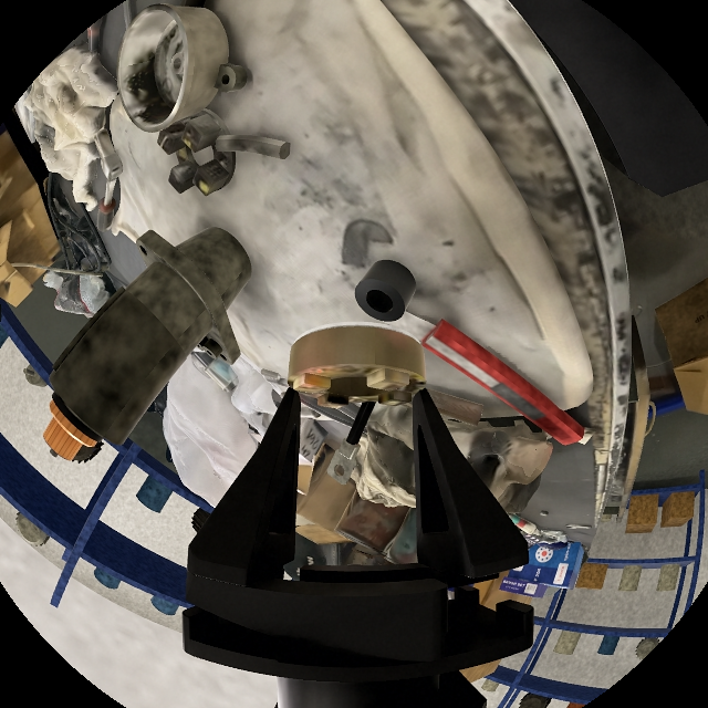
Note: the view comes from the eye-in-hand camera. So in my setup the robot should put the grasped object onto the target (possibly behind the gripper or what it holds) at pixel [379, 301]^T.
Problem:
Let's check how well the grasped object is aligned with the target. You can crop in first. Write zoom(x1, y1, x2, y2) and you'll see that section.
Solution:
zoom(140, 210, 470, 540)
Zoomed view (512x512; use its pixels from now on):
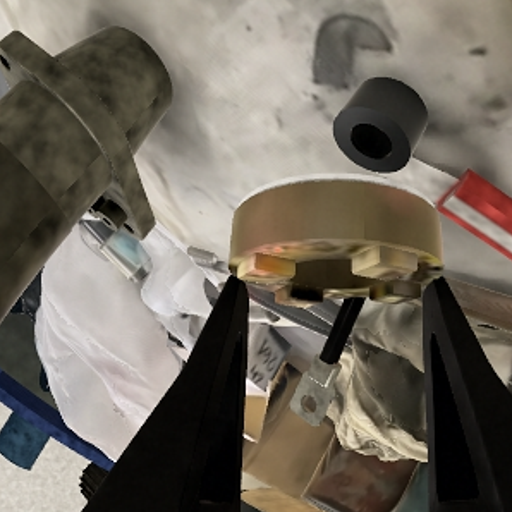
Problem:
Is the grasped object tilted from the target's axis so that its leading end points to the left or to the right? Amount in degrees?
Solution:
28.1° left
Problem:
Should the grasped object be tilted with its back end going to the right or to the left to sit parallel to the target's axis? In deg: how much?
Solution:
28.1° left
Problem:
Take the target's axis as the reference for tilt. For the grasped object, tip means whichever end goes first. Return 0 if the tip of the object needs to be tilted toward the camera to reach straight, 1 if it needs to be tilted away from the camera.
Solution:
1
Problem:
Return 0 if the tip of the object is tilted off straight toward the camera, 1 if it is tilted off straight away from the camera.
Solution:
0
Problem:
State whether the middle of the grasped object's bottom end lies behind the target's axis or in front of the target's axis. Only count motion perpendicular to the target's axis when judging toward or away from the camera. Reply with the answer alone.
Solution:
In front
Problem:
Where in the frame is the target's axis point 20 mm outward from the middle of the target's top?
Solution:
(342, 186)
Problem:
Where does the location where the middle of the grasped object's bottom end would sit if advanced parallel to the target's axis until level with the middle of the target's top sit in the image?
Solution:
(381, 145)
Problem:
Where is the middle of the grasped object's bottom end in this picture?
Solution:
(336, 220)
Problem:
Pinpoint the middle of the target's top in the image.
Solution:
(370, 141)
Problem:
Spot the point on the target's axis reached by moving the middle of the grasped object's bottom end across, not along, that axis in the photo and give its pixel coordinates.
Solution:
(324, 215)
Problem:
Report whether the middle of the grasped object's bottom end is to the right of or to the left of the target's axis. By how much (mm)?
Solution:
3.4 mm right
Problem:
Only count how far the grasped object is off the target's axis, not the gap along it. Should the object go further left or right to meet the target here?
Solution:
left
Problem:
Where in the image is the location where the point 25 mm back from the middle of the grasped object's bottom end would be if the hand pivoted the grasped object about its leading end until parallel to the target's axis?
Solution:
(290, 297)
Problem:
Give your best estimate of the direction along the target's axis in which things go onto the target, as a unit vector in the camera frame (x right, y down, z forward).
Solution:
[0.45, -0.73, 0.51]
